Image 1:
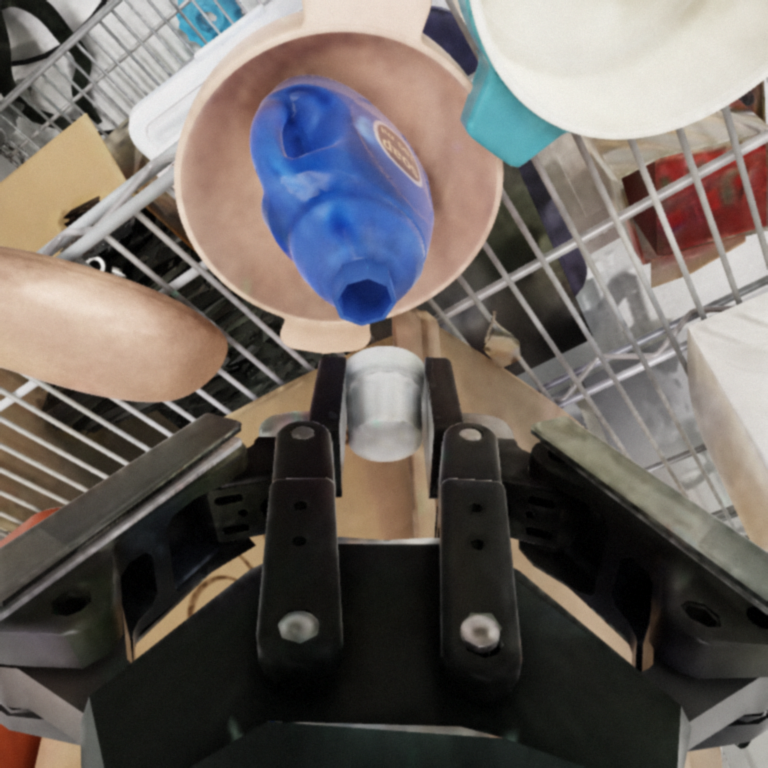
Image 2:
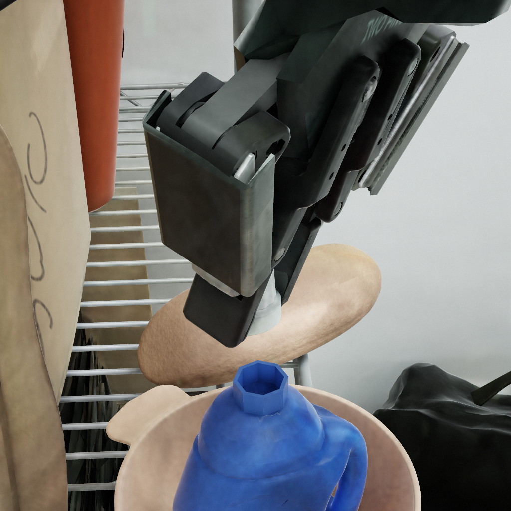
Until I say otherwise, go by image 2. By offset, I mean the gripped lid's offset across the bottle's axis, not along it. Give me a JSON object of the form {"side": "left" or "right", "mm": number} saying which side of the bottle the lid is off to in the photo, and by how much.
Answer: {"side": "left", "mm": 5}

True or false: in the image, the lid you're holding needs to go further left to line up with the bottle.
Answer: False

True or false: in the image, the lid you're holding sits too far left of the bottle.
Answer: True

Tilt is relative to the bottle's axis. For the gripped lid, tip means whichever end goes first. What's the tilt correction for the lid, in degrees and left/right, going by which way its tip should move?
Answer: 2° left

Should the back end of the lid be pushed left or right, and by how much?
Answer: Right, 2°

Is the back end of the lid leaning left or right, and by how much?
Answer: Left, 2°

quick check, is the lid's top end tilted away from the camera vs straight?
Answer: yes

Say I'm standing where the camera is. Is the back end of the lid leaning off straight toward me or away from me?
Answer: Away

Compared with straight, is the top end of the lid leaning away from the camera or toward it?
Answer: Away
